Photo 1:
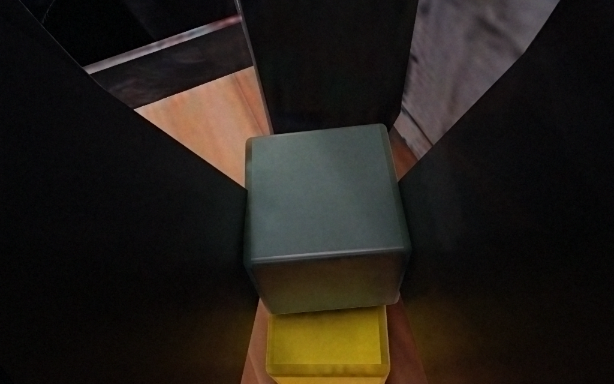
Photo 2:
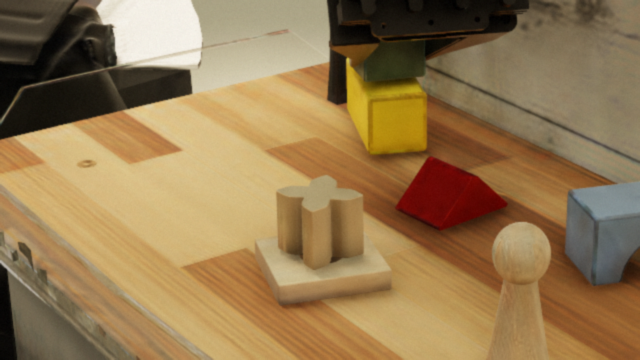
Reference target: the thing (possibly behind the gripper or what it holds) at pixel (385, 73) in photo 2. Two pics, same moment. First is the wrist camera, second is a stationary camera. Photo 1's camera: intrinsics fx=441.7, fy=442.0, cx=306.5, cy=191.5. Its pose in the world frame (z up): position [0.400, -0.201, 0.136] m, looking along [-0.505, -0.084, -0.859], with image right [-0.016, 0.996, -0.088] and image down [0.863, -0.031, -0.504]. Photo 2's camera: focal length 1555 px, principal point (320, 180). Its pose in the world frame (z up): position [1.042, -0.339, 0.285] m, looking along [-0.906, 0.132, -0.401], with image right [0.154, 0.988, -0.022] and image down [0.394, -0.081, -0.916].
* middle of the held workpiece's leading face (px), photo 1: (327, 252)
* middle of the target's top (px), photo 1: (325, 246)
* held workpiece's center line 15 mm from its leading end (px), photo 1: (323, 222)
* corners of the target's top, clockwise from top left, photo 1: (277, 151), (373, 148), (390, 374), (264, 373)
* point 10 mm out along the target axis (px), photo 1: (323, 229)
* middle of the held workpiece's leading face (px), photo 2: (387, 71)
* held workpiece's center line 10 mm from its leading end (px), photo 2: (386, 50)
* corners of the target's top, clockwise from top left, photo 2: (346, 55), (401, 51), (427, 92), (368, 97)
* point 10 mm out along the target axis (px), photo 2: (385, 53)
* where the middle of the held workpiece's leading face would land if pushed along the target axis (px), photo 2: (387, 75)
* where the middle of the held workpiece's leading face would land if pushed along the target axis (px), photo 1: (327, 255)

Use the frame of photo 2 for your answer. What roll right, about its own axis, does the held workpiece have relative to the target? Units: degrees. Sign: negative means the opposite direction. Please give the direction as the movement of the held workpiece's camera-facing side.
5

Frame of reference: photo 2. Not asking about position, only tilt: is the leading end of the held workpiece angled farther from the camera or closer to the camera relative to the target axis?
closer

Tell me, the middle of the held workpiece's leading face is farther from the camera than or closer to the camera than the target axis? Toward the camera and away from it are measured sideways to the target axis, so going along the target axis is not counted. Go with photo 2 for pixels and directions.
closer

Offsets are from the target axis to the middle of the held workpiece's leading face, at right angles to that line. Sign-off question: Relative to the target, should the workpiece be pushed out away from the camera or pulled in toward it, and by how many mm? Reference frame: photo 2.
Out away from the camera, 2.1 mm

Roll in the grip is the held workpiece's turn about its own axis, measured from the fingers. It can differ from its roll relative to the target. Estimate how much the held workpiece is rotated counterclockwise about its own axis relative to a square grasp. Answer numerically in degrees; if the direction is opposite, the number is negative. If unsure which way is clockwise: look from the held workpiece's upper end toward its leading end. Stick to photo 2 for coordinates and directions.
2
